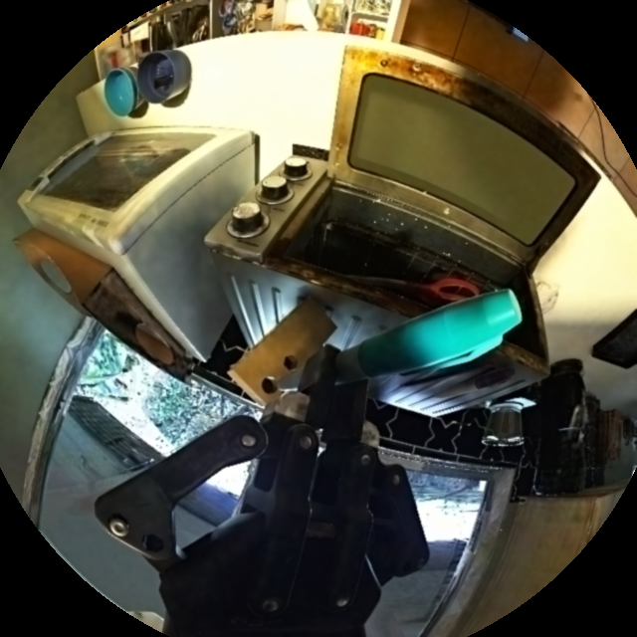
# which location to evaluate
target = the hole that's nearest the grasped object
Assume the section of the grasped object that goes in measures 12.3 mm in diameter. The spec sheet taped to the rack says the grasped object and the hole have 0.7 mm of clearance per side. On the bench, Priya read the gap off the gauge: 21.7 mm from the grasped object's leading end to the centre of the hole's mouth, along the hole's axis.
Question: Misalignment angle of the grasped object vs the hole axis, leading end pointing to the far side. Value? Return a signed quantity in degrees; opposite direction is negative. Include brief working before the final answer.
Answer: If it were straight, the grasped object would be seen about 22° from end-on
It's seen about 21° from end-on
Its rear end leans 22 - 21 = 1° to the near side, so its leading end points to the far side
So: +1
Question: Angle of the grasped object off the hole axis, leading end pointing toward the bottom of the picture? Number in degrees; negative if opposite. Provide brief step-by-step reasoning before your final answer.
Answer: Leading end at [282, 384]
50 mm back along its center line: [314, 376]
If it were straight, that would be at [316, 381]
The difference has a component of 5.4 px toward the top of the picture
At about 1.83 px/mm, that's 5.4 / 1.83 = 3.0 mm
Its rear end leans asin(3.0 / 50) = 3° that way, so its leading end points toward the bottom of the picture
So: +3
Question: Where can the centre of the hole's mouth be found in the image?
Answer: [270, 385]
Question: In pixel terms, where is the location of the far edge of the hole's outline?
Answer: [278, 384]
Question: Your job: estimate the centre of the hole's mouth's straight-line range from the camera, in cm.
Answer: 19.7 cm
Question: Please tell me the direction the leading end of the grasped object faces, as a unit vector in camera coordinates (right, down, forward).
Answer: [-0.48, 0.33, 0.81]
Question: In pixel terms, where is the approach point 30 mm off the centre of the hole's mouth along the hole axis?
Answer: [284, 384]
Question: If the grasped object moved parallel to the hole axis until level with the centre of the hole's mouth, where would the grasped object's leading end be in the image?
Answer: [272, 385]
